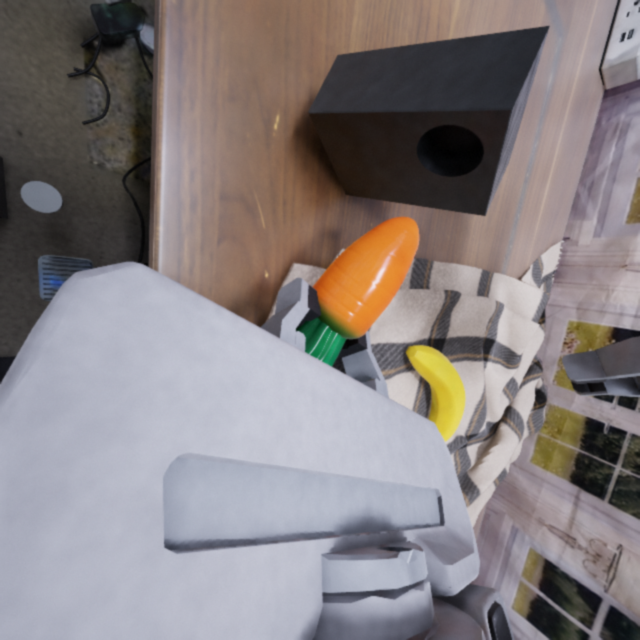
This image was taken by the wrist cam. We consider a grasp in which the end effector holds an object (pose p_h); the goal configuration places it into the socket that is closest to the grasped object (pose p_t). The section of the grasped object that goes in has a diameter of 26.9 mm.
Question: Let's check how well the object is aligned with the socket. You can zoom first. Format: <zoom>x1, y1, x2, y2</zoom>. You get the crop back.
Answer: <zoom>250, 0, 630, 380</zoom>
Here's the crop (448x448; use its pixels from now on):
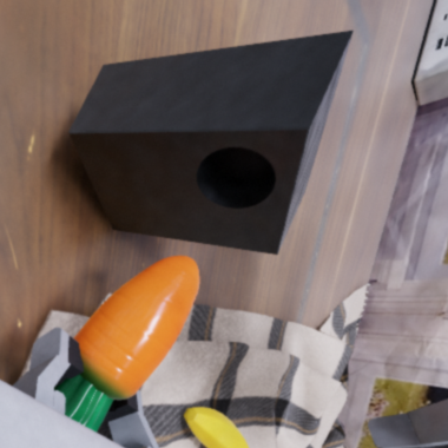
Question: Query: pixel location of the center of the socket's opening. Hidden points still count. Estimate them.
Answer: (233, 180)
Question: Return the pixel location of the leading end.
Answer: (191, 259)
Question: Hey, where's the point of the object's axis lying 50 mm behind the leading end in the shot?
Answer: (120, 345)
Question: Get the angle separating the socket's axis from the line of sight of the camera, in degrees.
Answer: 48°
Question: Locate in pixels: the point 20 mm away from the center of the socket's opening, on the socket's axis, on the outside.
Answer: (214, 222)
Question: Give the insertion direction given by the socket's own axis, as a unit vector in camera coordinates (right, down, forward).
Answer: [0.43, -0.90, 0.08]
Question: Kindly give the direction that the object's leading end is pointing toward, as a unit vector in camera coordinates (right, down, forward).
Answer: [0.63, -0.77, -0.12]
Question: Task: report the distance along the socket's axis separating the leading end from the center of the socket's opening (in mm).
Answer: 29.7 mm
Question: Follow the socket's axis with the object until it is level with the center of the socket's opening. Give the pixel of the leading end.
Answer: (218, 203)
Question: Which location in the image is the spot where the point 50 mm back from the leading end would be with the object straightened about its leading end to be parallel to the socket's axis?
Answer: (146, 358)
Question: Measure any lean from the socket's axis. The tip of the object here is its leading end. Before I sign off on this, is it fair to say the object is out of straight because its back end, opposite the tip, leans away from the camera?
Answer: Yes
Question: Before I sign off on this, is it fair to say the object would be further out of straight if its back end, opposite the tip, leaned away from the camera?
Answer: Yes
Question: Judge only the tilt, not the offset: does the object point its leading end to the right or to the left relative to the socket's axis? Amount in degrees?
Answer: right, 15°
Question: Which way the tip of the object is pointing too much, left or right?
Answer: It points too much to the right.
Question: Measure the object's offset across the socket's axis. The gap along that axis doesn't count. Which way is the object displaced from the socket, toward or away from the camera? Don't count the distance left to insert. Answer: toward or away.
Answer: away
